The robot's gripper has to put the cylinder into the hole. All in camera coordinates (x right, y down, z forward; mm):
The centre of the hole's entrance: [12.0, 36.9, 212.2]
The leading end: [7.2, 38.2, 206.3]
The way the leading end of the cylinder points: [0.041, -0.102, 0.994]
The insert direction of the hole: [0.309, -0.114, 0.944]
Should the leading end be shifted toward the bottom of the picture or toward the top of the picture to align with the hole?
Up

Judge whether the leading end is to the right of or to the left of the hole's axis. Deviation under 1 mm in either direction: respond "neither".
Left

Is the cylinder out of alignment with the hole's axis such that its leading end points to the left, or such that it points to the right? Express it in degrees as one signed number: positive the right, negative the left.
-16
